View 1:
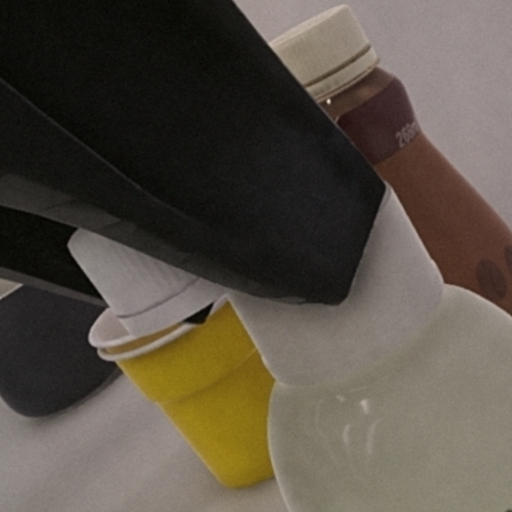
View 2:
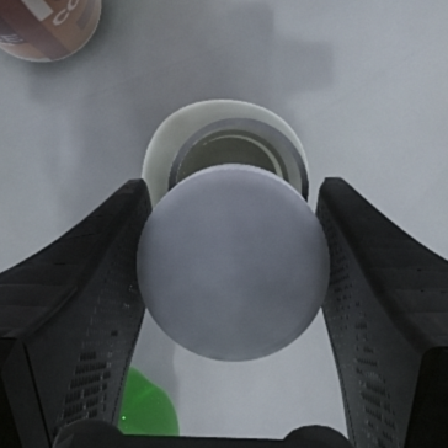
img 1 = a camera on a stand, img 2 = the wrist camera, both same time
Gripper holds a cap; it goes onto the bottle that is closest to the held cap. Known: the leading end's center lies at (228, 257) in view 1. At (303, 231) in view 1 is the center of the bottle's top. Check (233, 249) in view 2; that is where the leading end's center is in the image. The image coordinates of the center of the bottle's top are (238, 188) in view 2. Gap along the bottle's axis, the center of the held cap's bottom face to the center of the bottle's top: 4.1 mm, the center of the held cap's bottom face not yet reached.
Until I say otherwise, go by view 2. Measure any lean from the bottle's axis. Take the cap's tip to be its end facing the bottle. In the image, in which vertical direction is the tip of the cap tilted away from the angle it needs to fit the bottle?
Up
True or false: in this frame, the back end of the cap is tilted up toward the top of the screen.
False
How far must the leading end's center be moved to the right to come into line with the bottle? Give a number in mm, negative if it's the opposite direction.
+1.6
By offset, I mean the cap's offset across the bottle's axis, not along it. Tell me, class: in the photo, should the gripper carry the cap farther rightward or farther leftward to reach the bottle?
It should carry it farther rightward.
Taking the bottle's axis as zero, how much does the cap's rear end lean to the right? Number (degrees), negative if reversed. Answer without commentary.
-6
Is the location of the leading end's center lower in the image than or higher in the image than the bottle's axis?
Lower
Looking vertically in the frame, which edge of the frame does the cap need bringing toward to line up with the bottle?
The top edge
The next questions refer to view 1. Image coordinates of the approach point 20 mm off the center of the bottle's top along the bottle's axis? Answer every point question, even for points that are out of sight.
(245, 130)
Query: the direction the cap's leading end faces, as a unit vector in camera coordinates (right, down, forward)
[0.57, 0.81, 0.16]
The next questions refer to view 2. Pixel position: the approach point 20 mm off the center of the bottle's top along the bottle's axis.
(249, 192)
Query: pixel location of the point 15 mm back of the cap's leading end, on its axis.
(232, 264)
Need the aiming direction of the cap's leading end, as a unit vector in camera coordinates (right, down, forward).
[0.06, -0.04, 1.00]
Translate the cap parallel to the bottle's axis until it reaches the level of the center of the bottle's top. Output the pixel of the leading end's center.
(231, 246)
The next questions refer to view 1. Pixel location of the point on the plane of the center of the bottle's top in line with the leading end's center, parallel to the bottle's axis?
(241, 278)
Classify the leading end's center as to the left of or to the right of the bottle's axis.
Left
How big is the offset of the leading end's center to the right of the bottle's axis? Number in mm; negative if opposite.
-12.8
